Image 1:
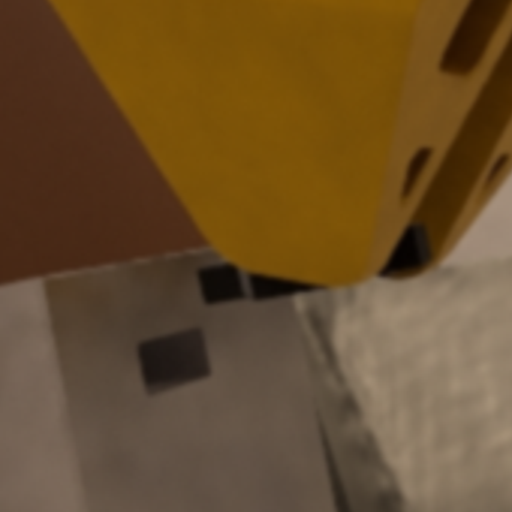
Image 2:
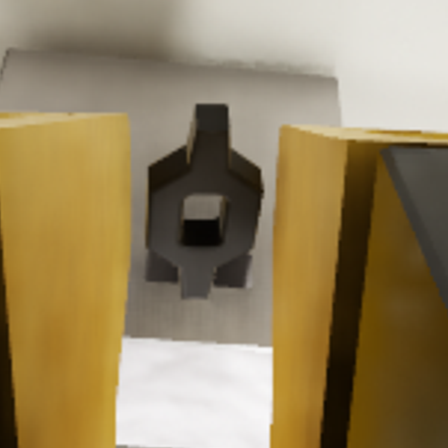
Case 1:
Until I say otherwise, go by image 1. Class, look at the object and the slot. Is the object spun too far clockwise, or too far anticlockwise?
anticlockwise
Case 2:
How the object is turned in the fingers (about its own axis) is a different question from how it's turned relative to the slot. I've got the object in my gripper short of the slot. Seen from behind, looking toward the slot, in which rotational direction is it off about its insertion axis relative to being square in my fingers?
Counter-clockwise
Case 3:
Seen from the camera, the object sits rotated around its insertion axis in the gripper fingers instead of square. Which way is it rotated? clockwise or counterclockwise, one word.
counterclockwise
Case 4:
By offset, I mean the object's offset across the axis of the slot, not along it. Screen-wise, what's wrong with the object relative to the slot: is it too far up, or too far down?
It's too far up on the screen.
